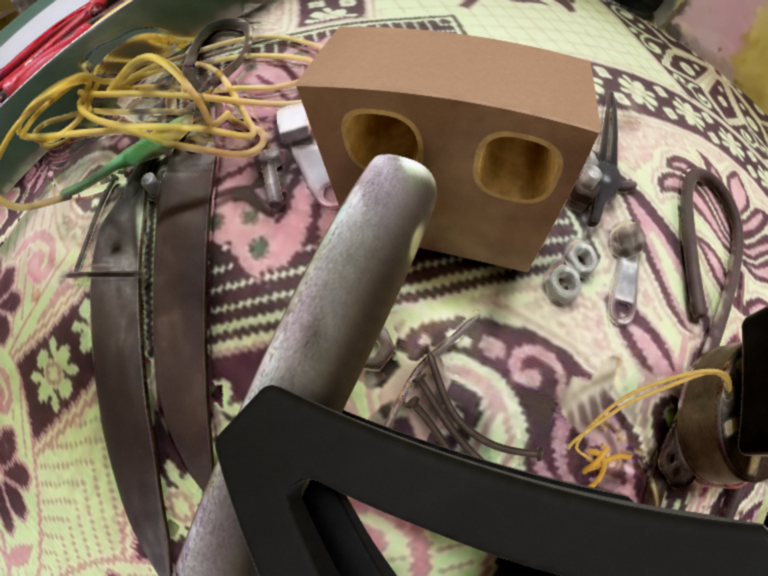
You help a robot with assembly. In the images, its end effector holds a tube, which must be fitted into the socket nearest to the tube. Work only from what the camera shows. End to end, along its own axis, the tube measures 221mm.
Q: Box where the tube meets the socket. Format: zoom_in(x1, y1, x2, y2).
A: zoom_in(140, 0, 590, 450)
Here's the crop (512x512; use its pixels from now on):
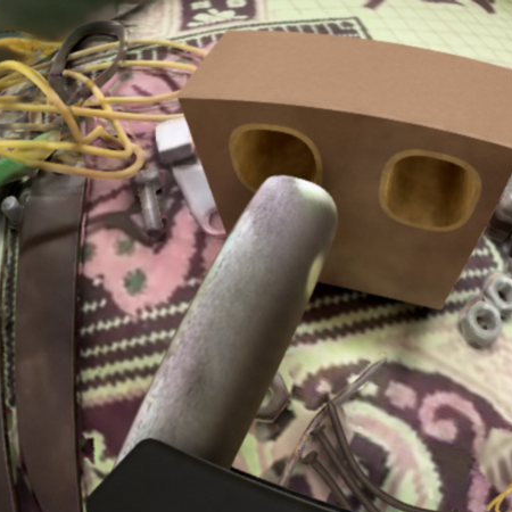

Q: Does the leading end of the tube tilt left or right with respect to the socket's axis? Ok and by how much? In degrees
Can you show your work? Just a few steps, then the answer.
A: Leading end at x=301, y=205
30 mm back along its center line: x=234, y=342
If it were straight, that would be at x=253, y=348
The difference has a component of 20.1 px left
At about 6.07 px/mm, that's 20.1 / 6.07 = 3.3 mm
Its rear end leans asin(3.3 / 30) = 6° that way, so its leading end points right
So: 6° right

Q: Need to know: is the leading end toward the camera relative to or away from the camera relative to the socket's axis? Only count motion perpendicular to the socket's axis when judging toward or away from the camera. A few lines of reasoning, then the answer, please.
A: Leading end at x=301, y=205, socket at x=275, y=166
Gap along the axis ≈ 9.3 mm
Pushed straight in, it lands at x=313, y=172
Its miss has a component of 7.4 px toward the camera
Scale that way ≈ 3.11 px/mm
Offset = 7.4 / 3.11 = 2.4 mm
So: toward

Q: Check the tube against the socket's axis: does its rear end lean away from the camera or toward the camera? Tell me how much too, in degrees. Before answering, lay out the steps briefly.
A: Leading end at x=301, y=205
30 mm back along its center line: x=234, y=342
If it were straight, that would be at x=253, y=348
The difference has a component of 2.3 px away from the camera
At about 1.69 px/mm, that's 2.3 / 1.69 = 1.4 mm
Its rear end leans asin(1.4 / 30) = 3° that way, so its leading end points toward the camera
So: 3° away

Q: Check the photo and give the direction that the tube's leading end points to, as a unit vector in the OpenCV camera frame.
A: [0.40, -0.87, 0.31]

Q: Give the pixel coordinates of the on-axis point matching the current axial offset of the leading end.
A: x=262, y=198

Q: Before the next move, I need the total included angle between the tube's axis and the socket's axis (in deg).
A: 7
